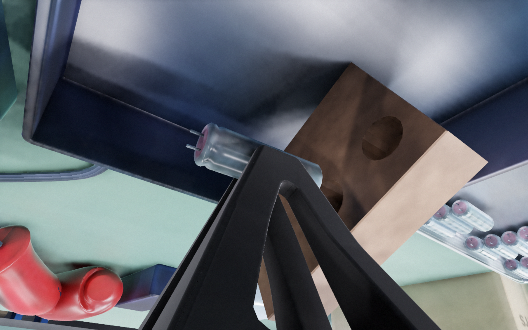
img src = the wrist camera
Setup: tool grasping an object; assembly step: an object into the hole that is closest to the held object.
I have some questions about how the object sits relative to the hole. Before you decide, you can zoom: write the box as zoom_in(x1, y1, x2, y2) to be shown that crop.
zoom_in(100, 20, 400, 320)
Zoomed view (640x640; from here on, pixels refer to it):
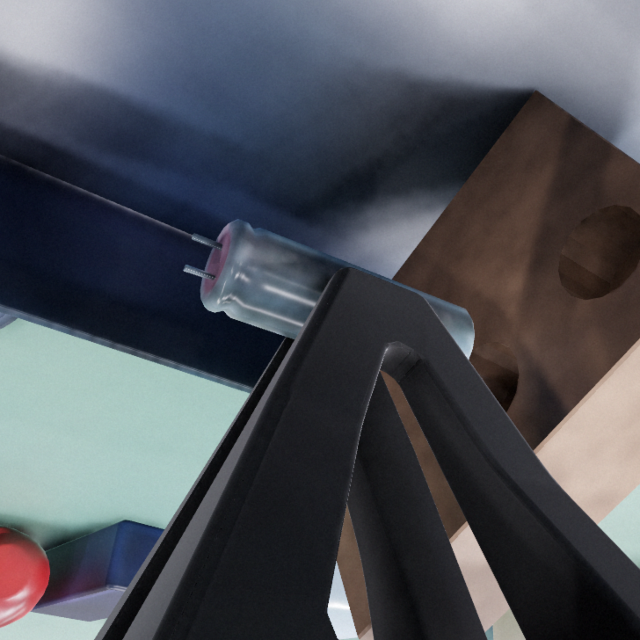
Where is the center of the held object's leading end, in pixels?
[451, 347]
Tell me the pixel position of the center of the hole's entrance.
[482, 386]
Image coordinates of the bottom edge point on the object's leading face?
[436, 386]
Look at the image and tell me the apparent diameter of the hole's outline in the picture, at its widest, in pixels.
94 px
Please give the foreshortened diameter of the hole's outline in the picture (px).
63 px
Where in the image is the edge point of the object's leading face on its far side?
[431, 339]
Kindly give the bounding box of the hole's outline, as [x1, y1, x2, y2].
[449, 342, 519, 431]
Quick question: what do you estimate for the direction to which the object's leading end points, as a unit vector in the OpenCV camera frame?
[0.86, 0.32, 0.40]
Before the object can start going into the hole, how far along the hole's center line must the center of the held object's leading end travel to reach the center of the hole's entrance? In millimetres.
16.6 mm
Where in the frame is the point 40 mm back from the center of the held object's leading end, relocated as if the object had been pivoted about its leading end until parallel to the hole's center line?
[236, 247]
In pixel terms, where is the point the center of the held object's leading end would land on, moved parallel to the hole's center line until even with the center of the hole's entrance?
[520, 380]
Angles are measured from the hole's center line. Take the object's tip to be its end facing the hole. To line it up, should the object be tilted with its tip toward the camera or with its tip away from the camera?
Tilt it 6° with its tip away from the camera.
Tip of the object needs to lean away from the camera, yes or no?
Yes
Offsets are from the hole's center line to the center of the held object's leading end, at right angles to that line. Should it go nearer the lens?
No
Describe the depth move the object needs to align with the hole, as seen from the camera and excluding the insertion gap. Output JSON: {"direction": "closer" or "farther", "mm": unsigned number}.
{"direction": "farther", "mm": 8.3}
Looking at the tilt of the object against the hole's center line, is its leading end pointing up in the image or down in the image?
Up
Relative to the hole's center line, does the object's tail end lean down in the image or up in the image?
Down
